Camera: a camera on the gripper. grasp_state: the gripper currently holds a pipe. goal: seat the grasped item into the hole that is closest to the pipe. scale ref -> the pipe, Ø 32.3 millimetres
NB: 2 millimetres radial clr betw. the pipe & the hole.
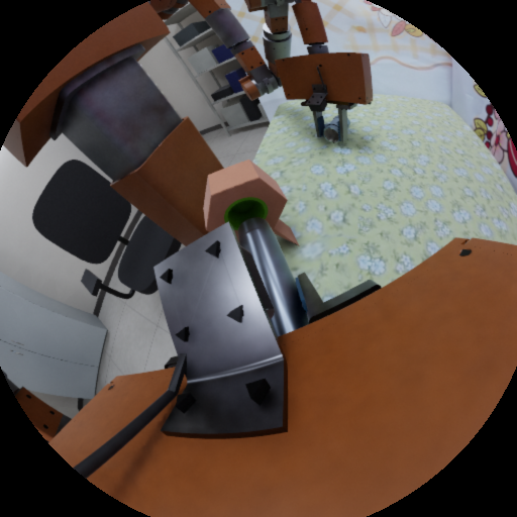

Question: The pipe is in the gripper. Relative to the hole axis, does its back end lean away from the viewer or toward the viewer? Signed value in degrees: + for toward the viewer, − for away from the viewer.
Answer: 2

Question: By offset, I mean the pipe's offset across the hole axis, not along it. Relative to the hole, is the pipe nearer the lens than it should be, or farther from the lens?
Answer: Farther

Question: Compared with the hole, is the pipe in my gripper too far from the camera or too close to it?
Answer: It's too far from the camera.

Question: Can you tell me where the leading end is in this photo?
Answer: (253, 228)

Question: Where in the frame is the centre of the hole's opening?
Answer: (246, 215)

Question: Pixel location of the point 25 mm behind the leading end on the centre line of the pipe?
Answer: (260, 248)

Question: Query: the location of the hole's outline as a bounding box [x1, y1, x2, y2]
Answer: [227, 200, 264, 228]

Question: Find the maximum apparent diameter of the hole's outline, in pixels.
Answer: 38 px

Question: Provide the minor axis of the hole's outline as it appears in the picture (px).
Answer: 27 px

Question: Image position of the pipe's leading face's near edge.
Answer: (249, 217)

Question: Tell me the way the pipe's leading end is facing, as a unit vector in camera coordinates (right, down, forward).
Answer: [-0.27, -0.78, 0.56]

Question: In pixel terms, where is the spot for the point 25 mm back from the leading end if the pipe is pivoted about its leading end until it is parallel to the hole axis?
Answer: (260, 249)

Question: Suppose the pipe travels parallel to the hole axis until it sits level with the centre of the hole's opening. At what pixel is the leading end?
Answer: (249, 218)
